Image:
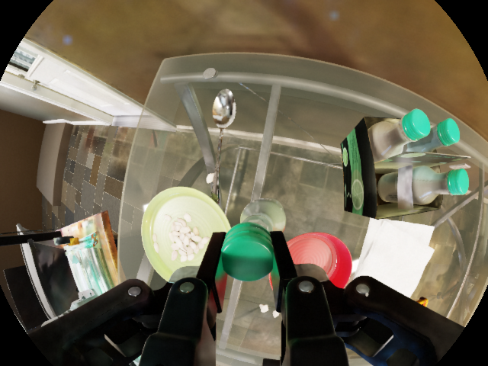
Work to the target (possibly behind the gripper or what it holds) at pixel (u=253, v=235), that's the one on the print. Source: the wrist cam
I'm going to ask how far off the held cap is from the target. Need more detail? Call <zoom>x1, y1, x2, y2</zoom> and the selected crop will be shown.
<zoom>210, 190, 310, 290</zoom>
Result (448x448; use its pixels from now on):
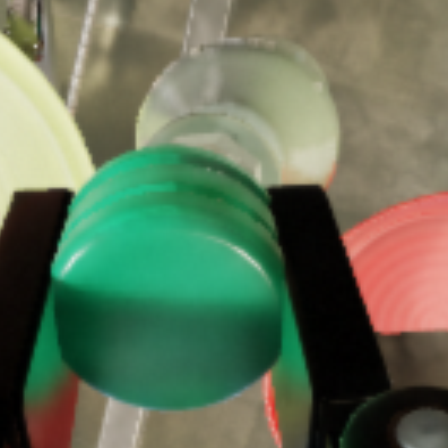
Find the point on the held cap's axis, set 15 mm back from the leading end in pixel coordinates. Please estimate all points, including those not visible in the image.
x=169, y=315
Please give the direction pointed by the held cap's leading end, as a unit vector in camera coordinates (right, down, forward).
[0.04, -0.18, 0.98]
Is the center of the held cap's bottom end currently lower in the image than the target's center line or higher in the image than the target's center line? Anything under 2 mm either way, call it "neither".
higher
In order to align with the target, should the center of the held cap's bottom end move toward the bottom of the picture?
yes
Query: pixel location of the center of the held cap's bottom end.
x=172, y=242
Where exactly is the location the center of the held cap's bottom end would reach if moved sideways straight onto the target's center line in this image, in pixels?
x=153, y=266
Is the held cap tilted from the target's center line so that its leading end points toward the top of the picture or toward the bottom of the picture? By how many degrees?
up, 14°
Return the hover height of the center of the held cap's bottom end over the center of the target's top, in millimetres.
32.7 mm
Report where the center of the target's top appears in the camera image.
x=195, y=205
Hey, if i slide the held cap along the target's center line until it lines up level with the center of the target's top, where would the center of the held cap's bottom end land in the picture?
x=209, y=186
